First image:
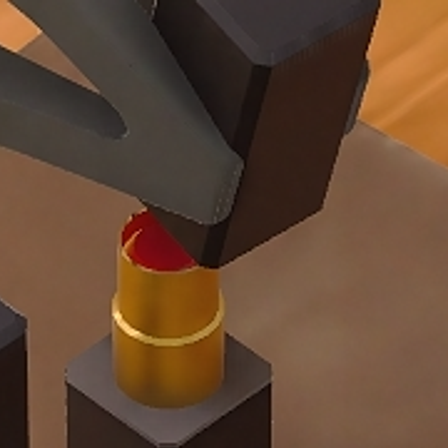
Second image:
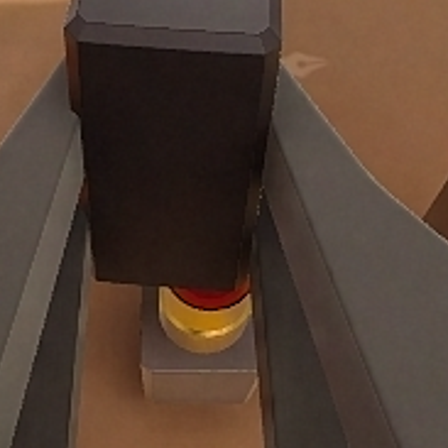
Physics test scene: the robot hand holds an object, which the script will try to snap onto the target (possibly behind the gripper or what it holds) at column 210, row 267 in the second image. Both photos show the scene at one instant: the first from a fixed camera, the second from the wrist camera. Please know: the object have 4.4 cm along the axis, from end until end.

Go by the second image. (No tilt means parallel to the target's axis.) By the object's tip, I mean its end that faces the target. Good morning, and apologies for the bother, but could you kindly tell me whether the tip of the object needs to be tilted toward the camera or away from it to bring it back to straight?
Away

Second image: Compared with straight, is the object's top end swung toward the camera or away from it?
The top end is swung away from the camera.

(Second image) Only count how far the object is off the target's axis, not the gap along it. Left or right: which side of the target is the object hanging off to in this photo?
left

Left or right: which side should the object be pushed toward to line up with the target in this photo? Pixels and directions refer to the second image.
right

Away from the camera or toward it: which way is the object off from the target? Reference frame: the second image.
away

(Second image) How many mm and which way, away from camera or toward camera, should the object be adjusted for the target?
3.2 mm toward the camera.

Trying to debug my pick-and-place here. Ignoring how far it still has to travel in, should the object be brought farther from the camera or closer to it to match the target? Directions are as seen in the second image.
Closer

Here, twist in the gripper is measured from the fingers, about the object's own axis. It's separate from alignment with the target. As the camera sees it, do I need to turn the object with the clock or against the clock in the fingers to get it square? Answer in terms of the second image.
against

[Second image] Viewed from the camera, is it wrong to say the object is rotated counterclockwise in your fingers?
Yes

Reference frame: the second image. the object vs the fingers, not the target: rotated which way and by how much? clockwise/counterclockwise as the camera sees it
clockwise, 5°
